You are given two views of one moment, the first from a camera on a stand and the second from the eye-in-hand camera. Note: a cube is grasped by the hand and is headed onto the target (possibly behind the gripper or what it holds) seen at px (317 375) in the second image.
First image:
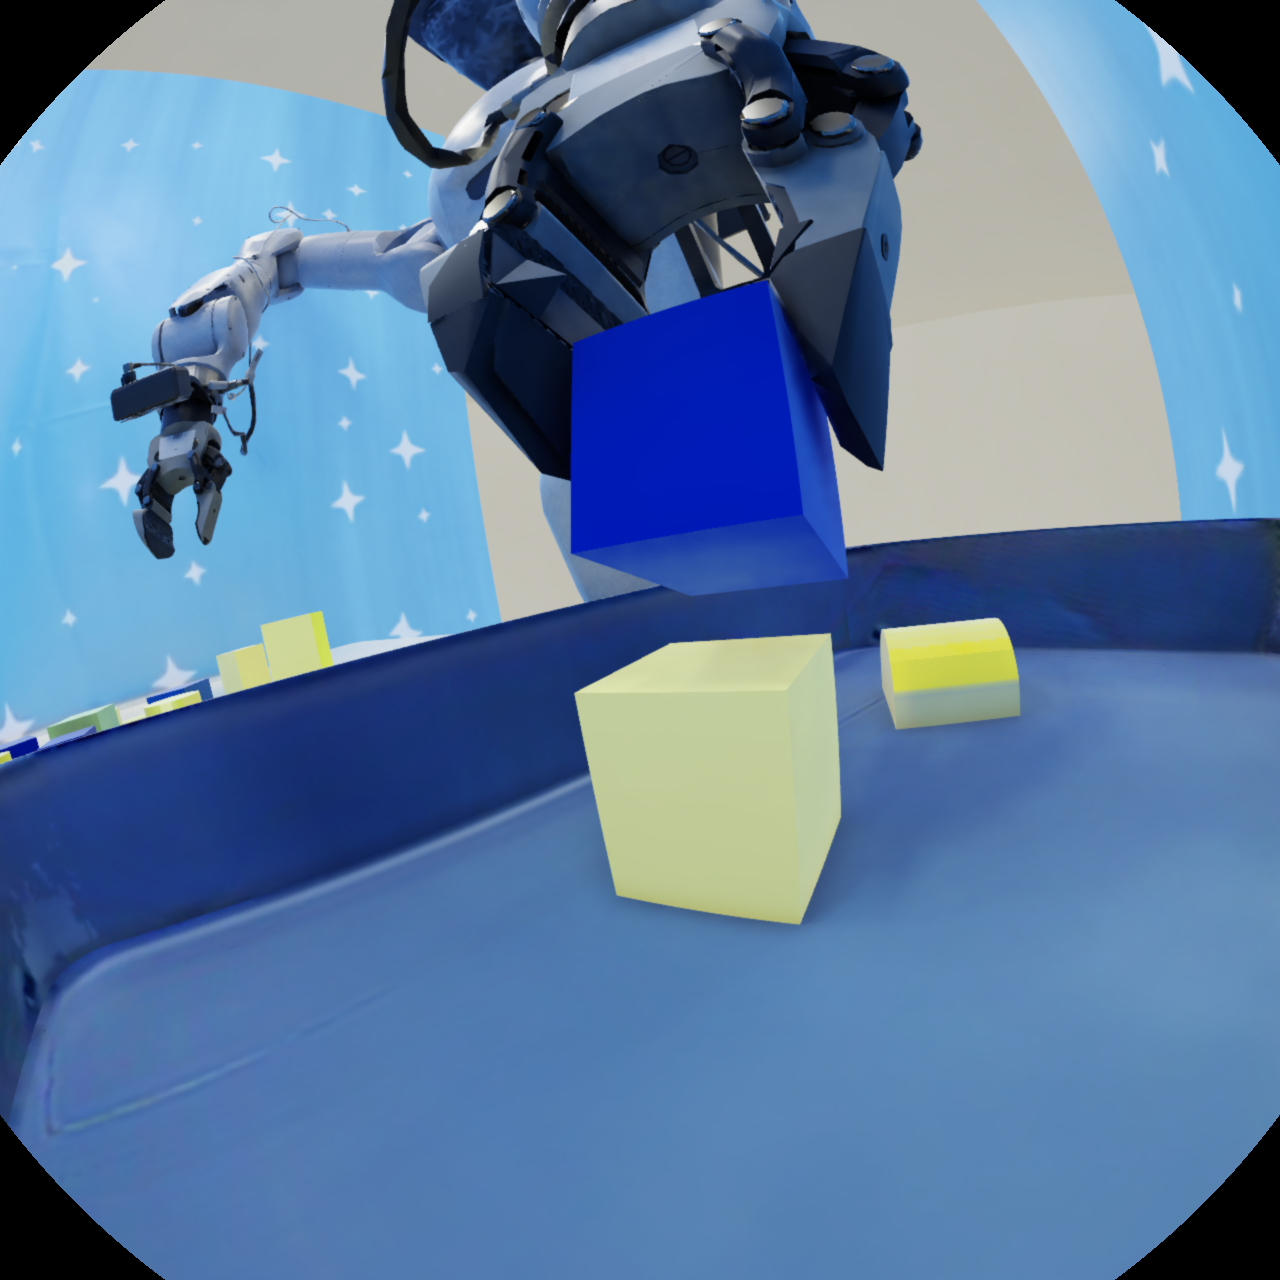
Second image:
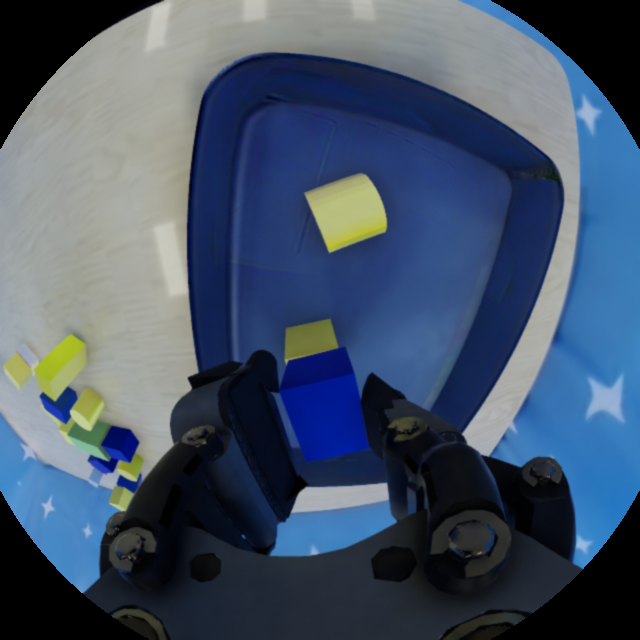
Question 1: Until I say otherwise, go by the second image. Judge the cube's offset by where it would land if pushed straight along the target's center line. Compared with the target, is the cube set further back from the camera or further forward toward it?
Further forward
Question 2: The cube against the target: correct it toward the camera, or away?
away
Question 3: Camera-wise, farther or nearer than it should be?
Nearer
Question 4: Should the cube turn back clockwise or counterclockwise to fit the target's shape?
clockwise
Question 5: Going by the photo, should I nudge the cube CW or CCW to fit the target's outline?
Nudge it 2° CW.
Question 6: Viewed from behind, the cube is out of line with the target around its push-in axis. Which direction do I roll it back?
Clockwise
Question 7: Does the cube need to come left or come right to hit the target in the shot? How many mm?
Left, 3 mm
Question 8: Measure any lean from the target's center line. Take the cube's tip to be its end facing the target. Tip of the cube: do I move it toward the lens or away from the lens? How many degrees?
Toward the lens, 16°
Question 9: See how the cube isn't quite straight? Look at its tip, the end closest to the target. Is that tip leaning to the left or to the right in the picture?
Right
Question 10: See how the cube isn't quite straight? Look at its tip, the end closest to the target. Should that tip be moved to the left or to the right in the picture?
Left
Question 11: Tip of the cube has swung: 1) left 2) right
2
